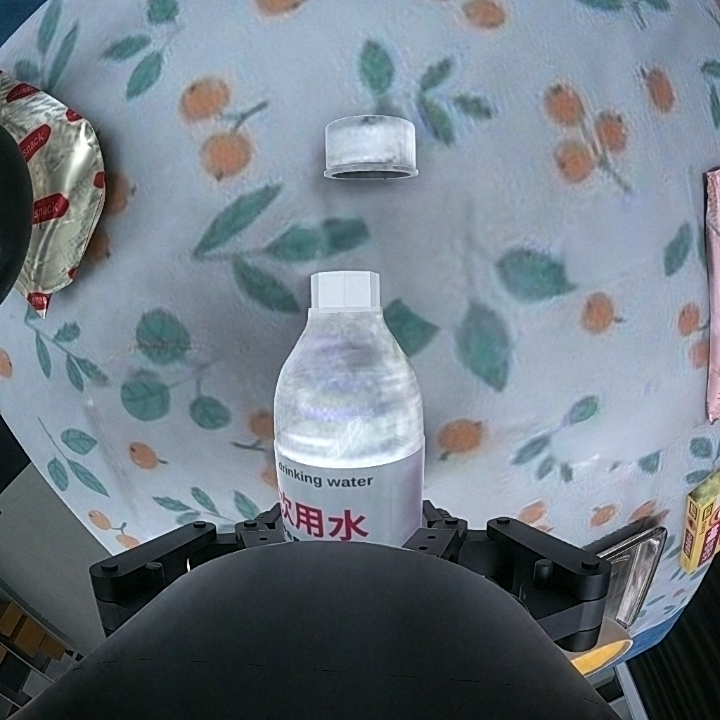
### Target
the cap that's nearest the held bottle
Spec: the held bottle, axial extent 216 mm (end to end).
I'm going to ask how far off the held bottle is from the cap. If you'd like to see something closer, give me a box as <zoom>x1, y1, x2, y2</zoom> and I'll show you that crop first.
<zoom>140, 100, 550, 510</zoom>
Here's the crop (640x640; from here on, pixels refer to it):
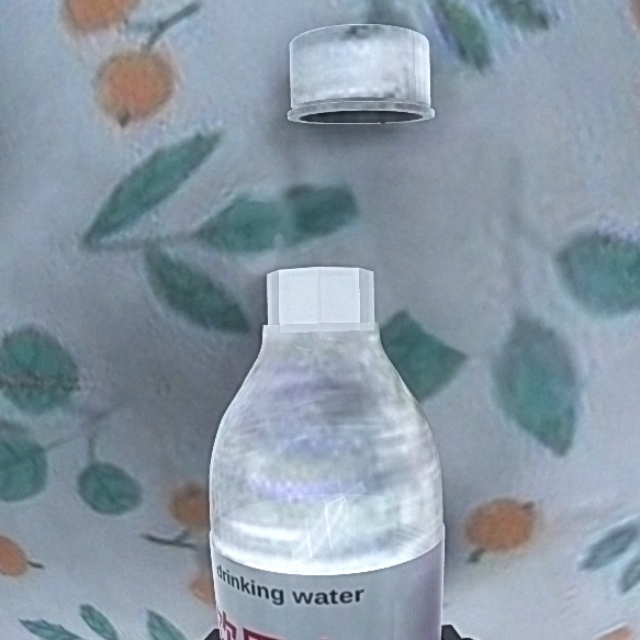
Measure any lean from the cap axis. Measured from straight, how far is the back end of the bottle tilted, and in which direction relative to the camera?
14°, toward the camera
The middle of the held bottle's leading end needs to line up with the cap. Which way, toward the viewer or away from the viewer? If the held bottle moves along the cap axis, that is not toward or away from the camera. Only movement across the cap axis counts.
Toward
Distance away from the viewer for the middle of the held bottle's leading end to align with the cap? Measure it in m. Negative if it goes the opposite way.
-0.0089
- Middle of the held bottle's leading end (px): (320, 272)
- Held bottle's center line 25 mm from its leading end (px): (322, 375)
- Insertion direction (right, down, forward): [-0.02, -0.93, -0.38]
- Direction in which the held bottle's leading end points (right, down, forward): [-0.02, -0.99, -0.14]
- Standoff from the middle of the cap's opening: 0.0360 m
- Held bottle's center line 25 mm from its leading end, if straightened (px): (323, 370)
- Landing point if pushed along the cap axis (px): (315, 122)
